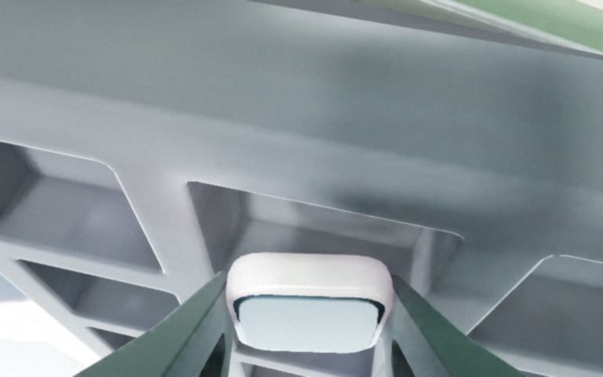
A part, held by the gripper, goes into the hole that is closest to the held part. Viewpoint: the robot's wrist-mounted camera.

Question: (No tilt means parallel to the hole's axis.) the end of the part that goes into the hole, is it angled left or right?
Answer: left
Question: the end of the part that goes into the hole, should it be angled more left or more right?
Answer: right
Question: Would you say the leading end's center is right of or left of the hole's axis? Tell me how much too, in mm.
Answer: left, 0.2 mm
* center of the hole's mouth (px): x=313, y=267
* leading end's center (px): x=308, y=284
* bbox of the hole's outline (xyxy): [181, 179, 468, 329]
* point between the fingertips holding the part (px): x=308, y=293
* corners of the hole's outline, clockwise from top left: x=181, y=179, x=468, y=237, x=406, y=329, x=214, y=286
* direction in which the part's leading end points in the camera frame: [0.03, -0.83, 0.56]
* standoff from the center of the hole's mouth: 5.0 mm
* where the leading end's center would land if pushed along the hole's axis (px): x=312, y=266
